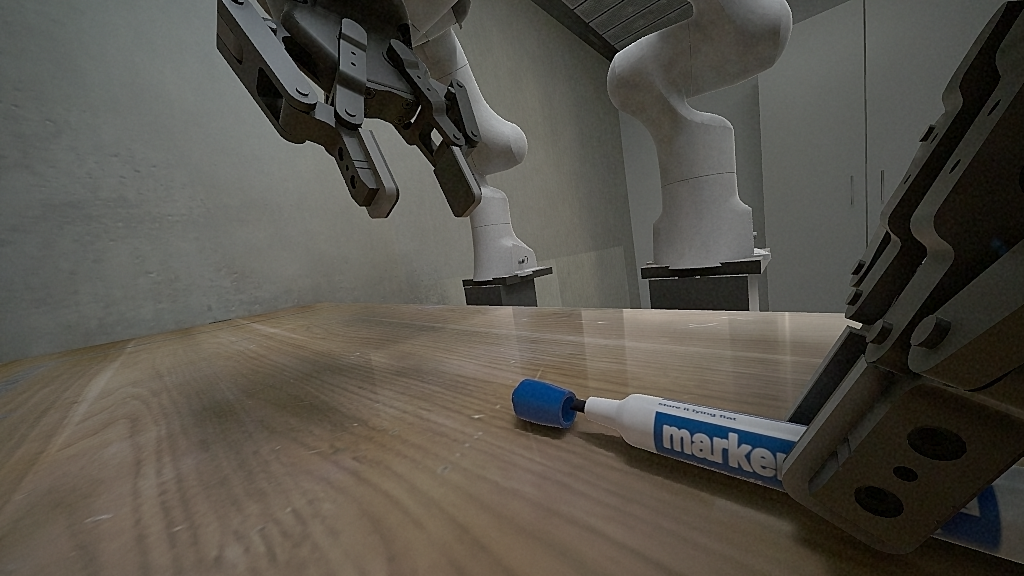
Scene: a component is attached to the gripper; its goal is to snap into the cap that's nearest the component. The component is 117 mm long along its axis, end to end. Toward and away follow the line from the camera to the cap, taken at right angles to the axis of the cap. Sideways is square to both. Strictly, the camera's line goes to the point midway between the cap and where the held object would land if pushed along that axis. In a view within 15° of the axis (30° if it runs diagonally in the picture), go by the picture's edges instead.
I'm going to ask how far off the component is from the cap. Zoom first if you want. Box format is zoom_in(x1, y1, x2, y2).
zoom_in(530, 340, 650, 460)
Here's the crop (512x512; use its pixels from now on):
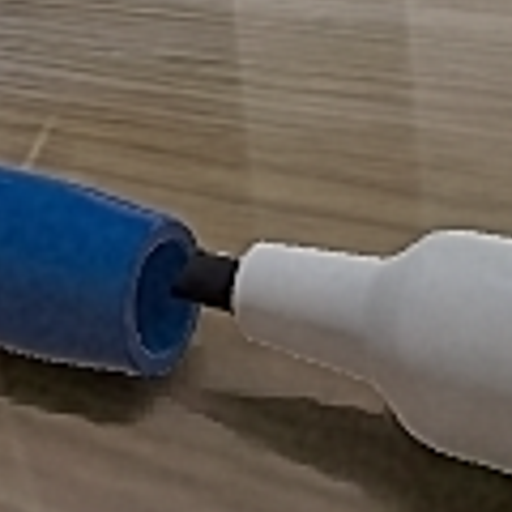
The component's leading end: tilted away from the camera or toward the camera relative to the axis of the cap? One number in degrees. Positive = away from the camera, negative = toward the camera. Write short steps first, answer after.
Leading end at (172, 279)
20 mm back along its center line: (368, 328)
If it were straight, that would be at (368, 328)
The difference has a component of 0.1 px away from the camera
At about 4.63 px/mm, that's 0.1 / 4.63 = 0.0 mm
Its rear end leans asin(0.0 / 20) = 0° that way
=> 0
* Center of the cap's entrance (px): (165, 296)
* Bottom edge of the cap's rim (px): (155, 353)
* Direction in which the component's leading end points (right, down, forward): [-0.75, 0.02, 0.66]
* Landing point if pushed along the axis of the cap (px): (165, 278)
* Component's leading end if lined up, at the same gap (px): (172, 298)
